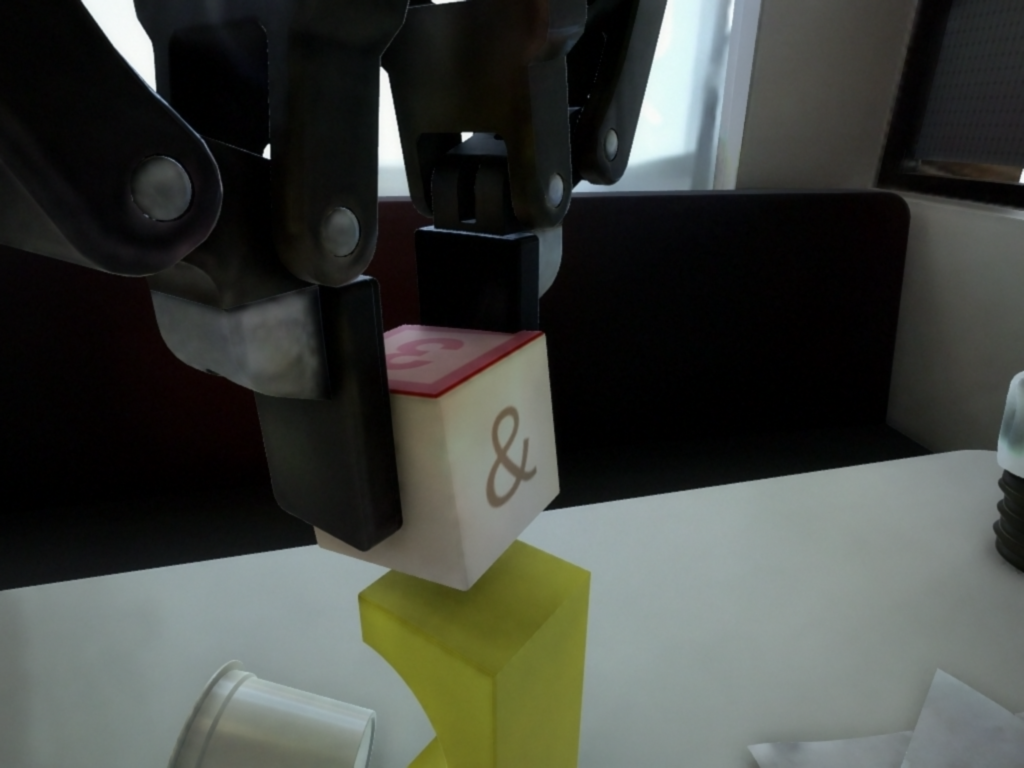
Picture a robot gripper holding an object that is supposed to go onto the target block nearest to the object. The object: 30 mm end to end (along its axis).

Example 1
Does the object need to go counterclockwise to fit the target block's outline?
No
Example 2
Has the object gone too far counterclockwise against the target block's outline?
Yes
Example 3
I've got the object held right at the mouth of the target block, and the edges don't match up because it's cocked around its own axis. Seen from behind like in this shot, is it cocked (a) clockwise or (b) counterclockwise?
b
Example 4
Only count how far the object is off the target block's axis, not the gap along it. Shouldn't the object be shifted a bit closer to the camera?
Yes
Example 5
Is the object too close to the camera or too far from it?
Too far
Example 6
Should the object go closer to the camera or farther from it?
Closer
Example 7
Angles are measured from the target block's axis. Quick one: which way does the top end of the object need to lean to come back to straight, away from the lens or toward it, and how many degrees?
Toward the lens, 4.2°
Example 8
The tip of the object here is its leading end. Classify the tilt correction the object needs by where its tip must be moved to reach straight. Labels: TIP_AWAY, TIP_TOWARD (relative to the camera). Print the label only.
TIP_AWAY
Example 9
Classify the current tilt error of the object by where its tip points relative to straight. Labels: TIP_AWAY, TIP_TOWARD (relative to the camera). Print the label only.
TIP_TOWARD
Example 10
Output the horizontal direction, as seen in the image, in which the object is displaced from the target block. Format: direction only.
left
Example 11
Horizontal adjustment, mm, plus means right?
5 mm
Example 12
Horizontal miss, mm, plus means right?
-5 mm
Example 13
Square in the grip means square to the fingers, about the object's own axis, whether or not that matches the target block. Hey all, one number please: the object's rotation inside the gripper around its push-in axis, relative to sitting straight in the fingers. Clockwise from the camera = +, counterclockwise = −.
-5.8°
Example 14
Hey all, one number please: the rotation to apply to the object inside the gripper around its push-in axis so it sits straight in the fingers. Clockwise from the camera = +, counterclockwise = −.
5.8°
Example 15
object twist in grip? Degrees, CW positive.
-5.8°
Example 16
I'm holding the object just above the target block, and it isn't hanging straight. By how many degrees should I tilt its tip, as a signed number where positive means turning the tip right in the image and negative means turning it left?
-6.1°
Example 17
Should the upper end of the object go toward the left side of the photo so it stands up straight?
No
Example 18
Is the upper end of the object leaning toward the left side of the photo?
Yes
